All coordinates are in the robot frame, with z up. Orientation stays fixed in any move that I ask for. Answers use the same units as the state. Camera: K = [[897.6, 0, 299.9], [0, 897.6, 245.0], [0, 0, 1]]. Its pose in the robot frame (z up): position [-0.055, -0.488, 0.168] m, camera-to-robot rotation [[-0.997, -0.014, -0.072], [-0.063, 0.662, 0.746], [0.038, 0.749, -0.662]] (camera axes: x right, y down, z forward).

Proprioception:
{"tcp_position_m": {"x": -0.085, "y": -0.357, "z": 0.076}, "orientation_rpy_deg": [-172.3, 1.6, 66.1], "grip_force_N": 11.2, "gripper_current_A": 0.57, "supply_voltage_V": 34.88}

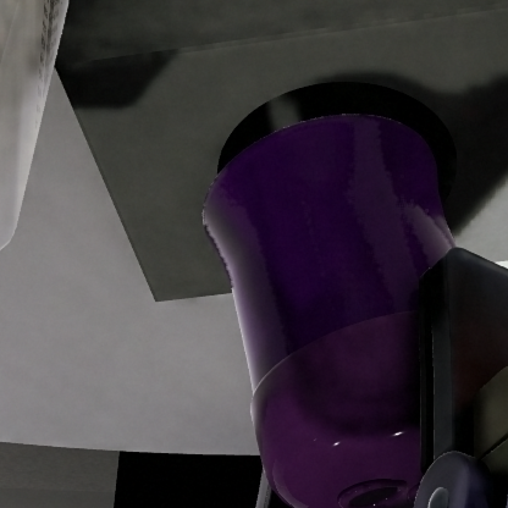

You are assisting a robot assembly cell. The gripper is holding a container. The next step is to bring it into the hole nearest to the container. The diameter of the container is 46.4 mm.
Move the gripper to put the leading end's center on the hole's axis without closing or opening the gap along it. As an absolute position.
{"x": -0.090, "y": -0.352, "z": 0.076}
